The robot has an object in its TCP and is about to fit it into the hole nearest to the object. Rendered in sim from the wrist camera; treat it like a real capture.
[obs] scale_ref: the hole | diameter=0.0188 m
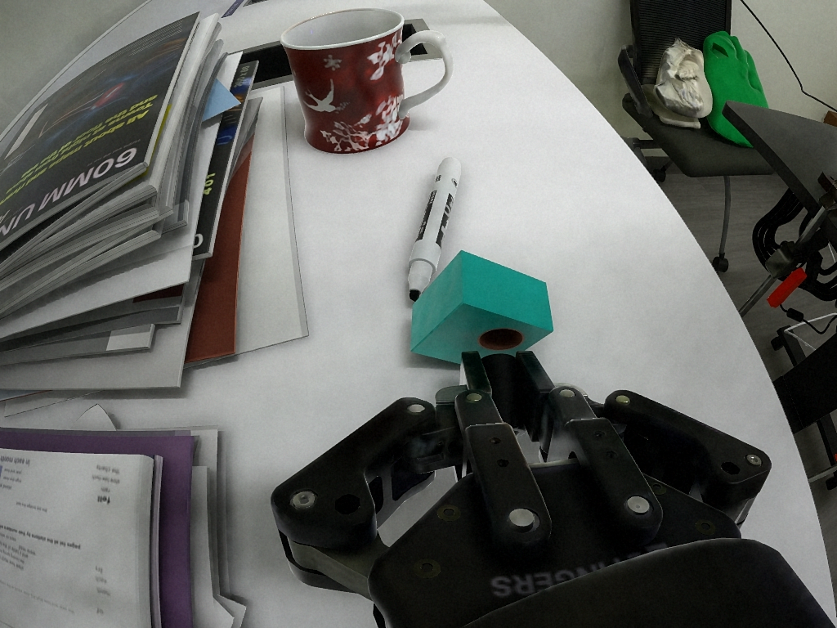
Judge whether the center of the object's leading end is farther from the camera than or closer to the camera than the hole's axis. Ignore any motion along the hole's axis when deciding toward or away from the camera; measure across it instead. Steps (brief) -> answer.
Leading end at x=497, y=361, hole at x=500, y=339
Gap along the axis ≈ 7.8 mm
Pushed straight in, it lands at x=496, y=345
Its miss has a component of 4.9 px farther from the camera
Scale that way ≈ 1.09 px/mm
Offset = 4.9 / 1.09 = 4.5 mm
Answer: farther
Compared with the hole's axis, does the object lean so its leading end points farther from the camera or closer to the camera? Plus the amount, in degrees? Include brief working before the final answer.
If it were straight, the object would be seen about 64° from end-on
It's seen about 66° from end-on
Its tail end leans 66 - 64 = 2° farther from the camera, so its leading end points closer to the camera
Answer: closer, 2 deg
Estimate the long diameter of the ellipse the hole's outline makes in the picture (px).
44 px
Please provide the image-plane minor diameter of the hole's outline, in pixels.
21 px
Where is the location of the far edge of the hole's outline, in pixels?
x=501, y=349
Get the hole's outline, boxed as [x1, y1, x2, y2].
[479, 328, 522, 349]
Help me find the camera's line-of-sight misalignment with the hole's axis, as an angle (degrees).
62 deg
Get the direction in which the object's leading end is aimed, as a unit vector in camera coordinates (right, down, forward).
[-0.01, -0.86, 0.51]
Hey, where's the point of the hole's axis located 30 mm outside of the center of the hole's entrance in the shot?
x=505, y=406
